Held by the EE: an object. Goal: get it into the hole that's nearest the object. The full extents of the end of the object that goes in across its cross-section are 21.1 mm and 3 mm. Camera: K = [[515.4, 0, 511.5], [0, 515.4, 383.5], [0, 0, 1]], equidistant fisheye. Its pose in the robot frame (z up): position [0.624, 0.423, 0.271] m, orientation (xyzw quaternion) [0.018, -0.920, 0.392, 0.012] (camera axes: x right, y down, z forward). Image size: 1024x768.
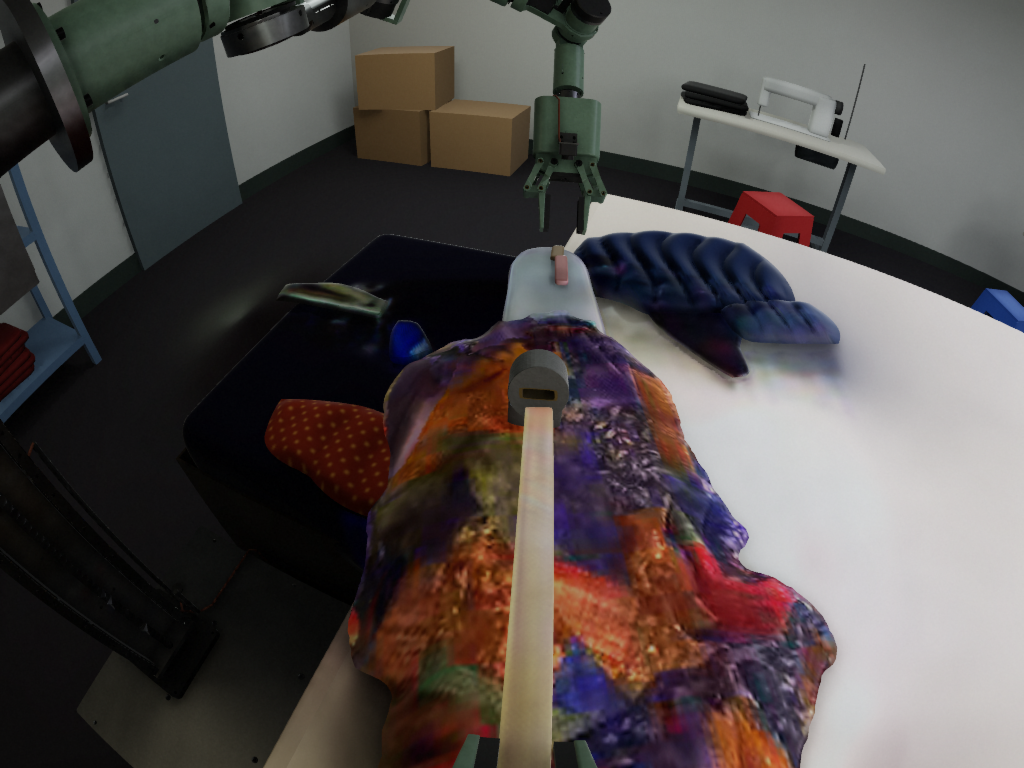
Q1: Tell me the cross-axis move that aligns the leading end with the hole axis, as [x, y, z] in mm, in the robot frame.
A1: [0.6, 1.1, -4.2]
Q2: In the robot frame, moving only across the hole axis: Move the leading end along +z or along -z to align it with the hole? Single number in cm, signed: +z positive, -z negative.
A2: -0.4
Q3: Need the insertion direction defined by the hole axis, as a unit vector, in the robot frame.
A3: [-0.04, -0.97, -0.26]
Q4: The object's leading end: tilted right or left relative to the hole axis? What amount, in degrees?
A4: right, 1°
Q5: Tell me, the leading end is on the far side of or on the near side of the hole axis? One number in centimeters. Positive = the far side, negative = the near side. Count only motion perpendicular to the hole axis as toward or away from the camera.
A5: -0.4
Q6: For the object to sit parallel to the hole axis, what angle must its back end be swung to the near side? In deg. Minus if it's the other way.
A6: 1
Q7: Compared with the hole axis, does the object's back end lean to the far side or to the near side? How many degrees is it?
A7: far side, 1°
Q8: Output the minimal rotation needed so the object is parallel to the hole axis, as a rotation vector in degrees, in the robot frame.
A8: [1, 0, 1]
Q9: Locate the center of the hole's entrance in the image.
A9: (538, 394)
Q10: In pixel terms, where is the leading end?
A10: (539, 408)
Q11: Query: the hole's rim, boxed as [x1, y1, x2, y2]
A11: [521, 388, 554, 399]
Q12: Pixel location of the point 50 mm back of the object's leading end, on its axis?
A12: (537, 447)
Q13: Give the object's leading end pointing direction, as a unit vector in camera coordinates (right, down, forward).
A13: [0.06, -0.49, 0.87]
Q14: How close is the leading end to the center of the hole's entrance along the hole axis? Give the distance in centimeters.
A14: 2.9 cm
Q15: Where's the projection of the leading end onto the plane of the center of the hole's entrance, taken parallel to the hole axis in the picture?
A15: (539, 389)
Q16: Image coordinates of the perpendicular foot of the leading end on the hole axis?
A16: (538, 412)
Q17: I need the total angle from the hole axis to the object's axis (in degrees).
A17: 1°
